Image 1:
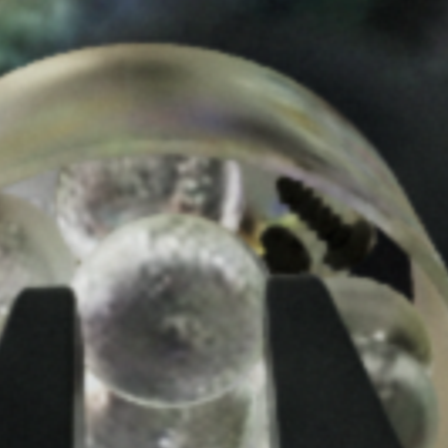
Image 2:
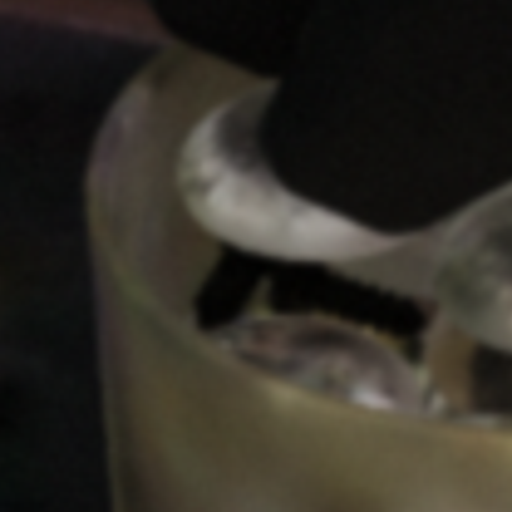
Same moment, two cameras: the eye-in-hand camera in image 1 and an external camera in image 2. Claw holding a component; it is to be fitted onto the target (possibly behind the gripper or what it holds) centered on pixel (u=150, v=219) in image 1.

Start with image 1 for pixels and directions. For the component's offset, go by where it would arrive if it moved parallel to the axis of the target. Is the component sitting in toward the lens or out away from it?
out

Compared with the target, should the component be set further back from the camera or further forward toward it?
Further forward

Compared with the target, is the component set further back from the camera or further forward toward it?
Further back

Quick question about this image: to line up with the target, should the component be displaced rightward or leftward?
It should be displaced leftward.

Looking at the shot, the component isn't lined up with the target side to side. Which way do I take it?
Left
